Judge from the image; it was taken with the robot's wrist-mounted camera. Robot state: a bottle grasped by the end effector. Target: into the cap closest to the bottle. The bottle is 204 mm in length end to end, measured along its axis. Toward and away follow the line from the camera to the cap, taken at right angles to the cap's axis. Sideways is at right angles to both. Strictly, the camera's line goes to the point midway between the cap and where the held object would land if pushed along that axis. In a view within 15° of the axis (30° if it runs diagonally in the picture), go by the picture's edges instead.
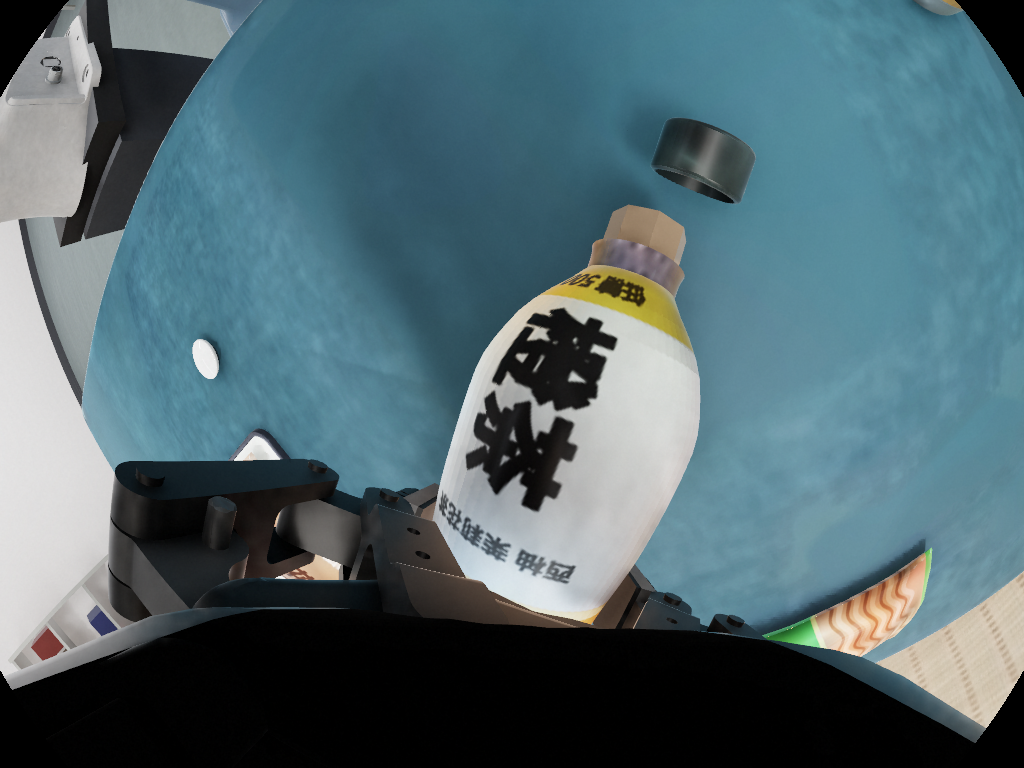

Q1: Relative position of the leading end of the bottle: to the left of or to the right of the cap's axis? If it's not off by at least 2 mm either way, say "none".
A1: Left
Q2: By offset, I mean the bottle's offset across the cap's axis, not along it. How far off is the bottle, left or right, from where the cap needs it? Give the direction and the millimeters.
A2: 9 mm left
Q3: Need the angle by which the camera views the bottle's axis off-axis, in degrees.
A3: 65°
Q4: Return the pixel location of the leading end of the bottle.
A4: x=650, y=226
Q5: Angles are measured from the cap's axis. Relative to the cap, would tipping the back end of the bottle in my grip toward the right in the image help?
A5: No
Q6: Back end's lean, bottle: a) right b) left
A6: a
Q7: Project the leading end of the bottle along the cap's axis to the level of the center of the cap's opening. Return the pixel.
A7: x=668, y=175
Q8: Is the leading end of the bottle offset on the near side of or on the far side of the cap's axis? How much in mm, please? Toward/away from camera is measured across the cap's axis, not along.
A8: Unclear from this view: probably between 7 mm to the near side and 4 mm to the far side. A closer look or another angle would help.
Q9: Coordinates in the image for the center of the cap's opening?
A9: x=694, y=185
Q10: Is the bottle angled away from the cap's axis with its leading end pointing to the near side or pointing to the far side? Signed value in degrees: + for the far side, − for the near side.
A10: 25
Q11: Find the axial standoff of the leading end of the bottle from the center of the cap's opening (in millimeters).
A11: 17 mm
